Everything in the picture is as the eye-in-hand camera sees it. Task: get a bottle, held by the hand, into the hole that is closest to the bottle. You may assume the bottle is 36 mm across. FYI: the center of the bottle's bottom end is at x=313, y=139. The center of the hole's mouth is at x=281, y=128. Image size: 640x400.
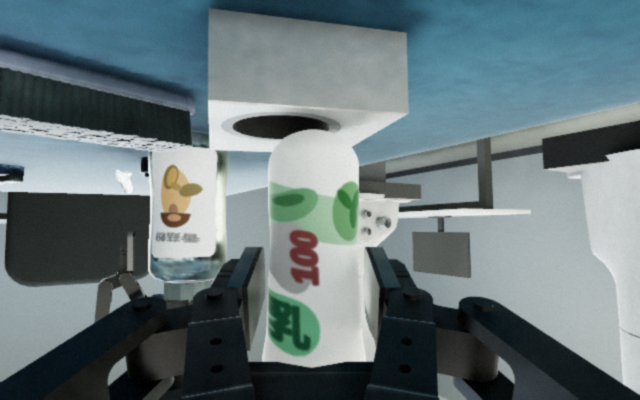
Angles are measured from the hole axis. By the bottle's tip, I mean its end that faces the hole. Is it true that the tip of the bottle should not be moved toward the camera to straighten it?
No
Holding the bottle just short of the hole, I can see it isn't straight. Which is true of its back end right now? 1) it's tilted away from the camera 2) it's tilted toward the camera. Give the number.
2
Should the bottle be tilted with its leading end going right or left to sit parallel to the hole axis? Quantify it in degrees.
Left, 1.0°
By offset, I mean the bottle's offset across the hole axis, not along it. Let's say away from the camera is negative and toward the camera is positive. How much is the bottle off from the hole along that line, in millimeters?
+4.2 mm
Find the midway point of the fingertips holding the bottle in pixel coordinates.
x=314, y=275
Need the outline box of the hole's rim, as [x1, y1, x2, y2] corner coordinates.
[232, 115, 330, 139]
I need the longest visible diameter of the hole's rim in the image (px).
98 px
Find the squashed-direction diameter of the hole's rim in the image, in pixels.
24 px
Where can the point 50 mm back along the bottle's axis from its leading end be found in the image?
x=313, y=260
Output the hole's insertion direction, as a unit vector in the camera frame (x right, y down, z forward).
[-0.01, -1.00, 0.07]
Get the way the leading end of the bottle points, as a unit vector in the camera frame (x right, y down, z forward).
[-0.01, -0.96, 0.29]
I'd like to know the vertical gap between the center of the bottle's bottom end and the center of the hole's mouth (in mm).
5.4 mm
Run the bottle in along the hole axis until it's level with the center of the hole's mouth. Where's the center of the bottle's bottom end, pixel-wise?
x=313, y=126
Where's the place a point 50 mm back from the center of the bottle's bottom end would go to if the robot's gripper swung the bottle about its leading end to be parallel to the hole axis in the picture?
x=315, y=261
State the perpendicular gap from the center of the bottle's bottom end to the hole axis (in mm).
13.8 mm
